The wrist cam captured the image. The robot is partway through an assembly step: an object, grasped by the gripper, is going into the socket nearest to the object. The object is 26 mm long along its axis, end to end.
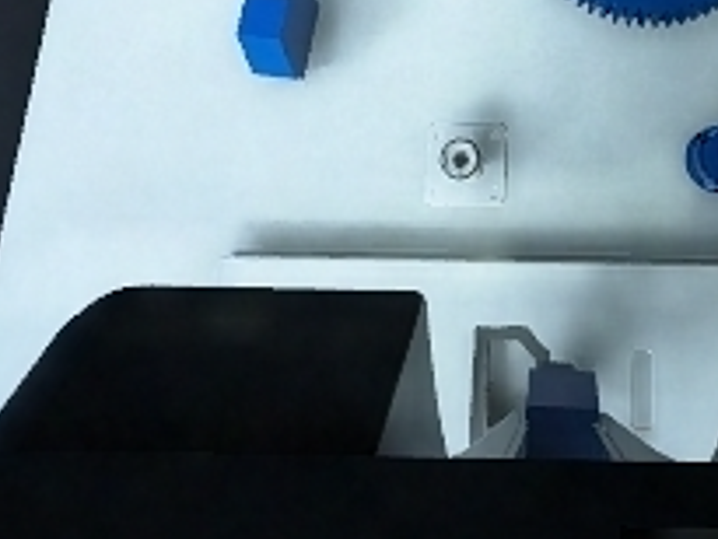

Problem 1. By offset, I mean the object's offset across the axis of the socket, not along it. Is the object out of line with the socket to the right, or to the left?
right
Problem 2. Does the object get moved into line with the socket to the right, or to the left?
left
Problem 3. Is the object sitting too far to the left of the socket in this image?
No
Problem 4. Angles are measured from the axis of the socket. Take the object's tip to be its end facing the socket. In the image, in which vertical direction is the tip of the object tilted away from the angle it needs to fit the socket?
Up
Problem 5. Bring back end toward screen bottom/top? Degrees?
Toward screen top, 10°
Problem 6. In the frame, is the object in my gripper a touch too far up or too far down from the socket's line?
down
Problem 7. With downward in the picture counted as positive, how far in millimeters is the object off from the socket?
+1.6 mm
